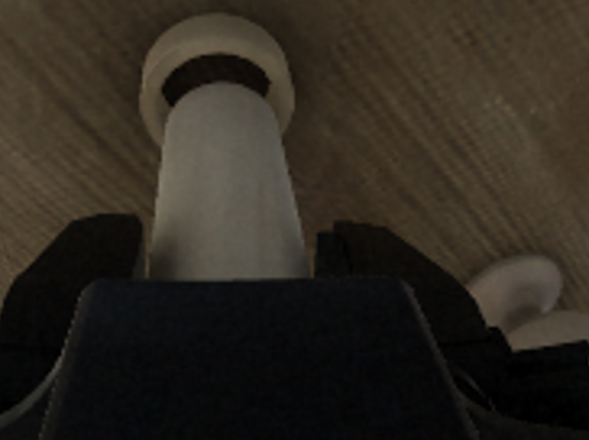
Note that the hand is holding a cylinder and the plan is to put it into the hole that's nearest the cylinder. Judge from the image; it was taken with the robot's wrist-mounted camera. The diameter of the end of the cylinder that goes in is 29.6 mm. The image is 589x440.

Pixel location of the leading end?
(221, 134)
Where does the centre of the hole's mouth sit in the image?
(217, 107)
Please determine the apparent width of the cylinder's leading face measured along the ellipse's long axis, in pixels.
113
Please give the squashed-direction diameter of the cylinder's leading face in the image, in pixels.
101
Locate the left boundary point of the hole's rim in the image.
(156, 111)
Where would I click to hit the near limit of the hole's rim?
(213, 53)
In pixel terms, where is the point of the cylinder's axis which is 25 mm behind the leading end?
(225, 178)
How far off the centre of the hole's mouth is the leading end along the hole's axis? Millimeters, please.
8.1 mm
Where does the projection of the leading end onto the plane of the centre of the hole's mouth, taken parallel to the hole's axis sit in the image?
(220, 118)
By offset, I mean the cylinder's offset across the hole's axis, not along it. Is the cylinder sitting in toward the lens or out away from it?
out
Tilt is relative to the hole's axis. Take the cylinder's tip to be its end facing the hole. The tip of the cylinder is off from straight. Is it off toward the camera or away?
away
